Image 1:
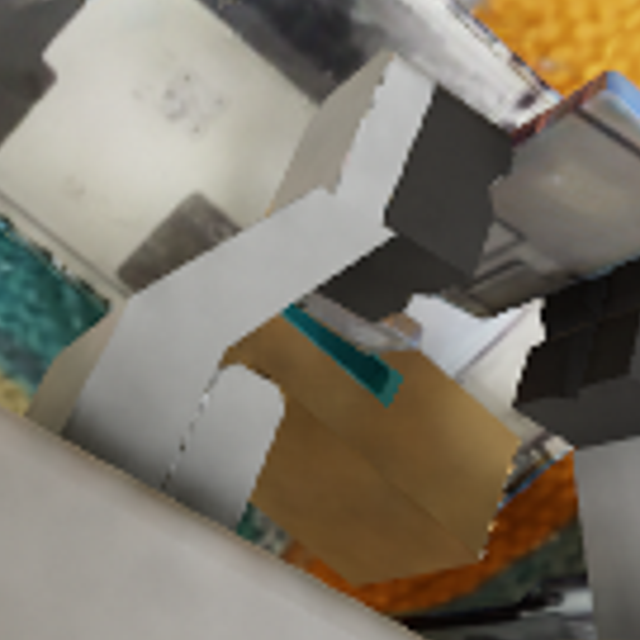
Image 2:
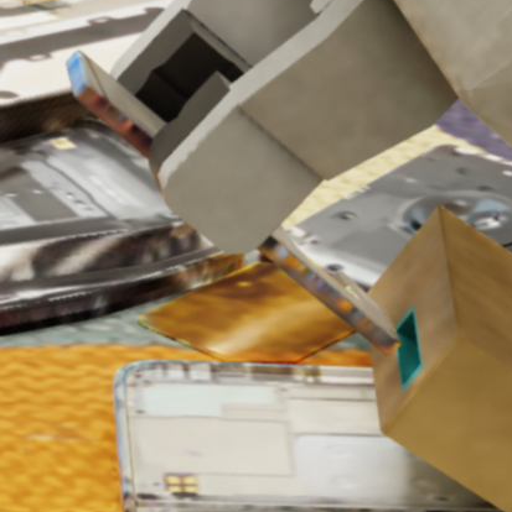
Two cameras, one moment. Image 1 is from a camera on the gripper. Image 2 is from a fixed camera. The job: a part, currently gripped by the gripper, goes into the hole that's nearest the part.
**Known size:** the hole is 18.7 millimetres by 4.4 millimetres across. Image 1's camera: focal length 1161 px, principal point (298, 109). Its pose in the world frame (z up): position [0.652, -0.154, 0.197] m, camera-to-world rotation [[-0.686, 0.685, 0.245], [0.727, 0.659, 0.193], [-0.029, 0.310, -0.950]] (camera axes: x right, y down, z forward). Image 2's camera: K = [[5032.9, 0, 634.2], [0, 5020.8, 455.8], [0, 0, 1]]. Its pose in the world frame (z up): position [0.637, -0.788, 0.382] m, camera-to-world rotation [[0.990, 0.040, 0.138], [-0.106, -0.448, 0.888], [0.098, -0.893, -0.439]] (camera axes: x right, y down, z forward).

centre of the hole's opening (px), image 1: (336, 341)
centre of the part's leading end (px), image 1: (327, 319)
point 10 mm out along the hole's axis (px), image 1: (382, 320)
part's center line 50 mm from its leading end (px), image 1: (570, 203)
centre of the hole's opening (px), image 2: (407, 348)
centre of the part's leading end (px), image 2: (392, 337)
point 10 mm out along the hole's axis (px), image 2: (355, 313)
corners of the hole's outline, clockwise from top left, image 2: (412, 311), (420, 364), (402, 385), (395, 332)
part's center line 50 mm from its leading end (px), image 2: (153, 136)
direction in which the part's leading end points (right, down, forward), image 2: [0.67, 0.58, 0.46]
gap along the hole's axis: 4.5 mm
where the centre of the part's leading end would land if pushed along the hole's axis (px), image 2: (415, 353)
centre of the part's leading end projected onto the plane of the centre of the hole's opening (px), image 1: (308, 329)
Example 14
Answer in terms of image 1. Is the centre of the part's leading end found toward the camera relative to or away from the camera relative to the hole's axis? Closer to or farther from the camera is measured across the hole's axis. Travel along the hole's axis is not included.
toward
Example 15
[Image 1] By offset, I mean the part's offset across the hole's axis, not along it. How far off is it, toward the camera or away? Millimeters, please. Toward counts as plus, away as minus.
+3.6 mm
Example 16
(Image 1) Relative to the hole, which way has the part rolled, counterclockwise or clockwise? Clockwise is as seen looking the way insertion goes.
counterclockwise
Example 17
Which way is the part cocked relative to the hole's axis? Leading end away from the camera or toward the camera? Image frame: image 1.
away
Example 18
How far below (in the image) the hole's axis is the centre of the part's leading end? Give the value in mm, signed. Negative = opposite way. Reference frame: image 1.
-3.0
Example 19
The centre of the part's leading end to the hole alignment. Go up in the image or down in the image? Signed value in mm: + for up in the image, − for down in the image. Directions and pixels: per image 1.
-3.0
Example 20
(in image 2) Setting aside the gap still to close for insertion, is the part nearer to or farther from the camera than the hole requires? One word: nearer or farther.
nearer
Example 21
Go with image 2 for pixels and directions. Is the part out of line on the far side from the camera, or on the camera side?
On the camera side, 4.7 mm.
